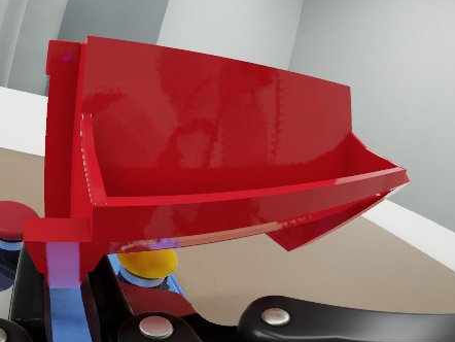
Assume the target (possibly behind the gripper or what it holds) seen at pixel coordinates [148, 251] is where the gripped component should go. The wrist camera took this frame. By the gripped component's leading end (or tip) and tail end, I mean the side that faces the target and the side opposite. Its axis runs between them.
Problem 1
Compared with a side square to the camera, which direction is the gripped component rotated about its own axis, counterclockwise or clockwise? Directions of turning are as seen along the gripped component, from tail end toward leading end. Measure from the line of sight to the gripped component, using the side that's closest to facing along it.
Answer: counterclockwise
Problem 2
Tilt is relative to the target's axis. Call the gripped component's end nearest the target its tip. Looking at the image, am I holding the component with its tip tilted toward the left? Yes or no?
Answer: No
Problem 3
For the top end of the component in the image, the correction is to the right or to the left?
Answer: right
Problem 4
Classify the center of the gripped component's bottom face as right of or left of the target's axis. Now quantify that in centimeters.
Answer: left, 1.0 cm
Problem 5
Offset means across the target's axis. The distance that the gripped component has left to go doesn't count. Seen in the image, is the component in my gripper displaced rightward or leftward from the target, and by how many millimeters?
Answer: Leftward, 10 mm
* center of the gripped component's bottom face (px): (147, 196)
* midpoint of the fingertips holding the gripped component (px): (63, 267)
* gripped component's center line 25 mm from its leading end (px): (152, 154)
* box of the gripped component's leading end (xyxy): [46, 154, 306, 290]
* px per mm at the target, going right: 1.6
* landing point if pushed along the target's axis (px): (132, 247)
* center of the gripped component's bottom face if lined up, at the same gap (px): (164, 200)
